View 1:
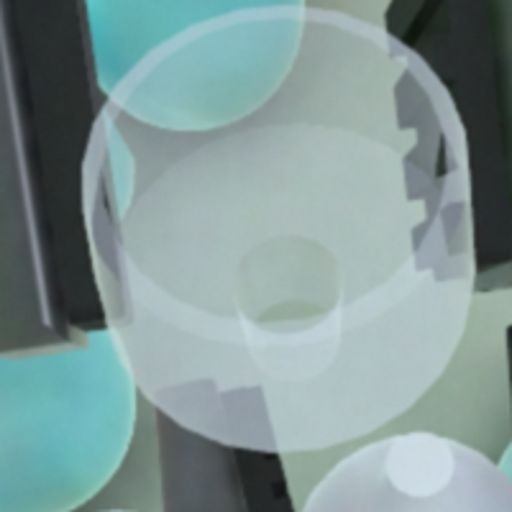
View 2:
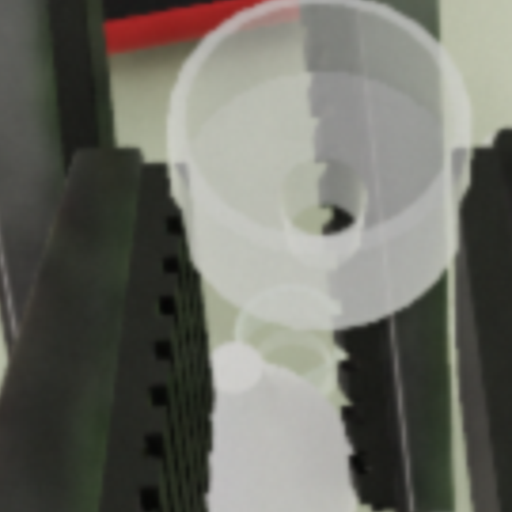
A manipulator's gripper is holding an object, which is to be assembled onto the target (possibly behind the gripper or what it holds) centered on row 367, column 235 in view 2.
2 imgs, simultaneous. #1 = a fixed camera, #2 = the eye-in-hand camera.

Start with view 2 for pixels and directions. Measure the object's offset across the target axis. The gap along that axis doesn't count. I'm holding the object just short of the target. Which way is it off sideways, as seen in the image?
Right.
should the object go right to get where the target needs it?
no
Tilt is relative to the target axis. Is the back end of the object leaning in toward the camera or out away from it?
toward
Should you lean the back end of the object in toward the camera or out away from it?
away
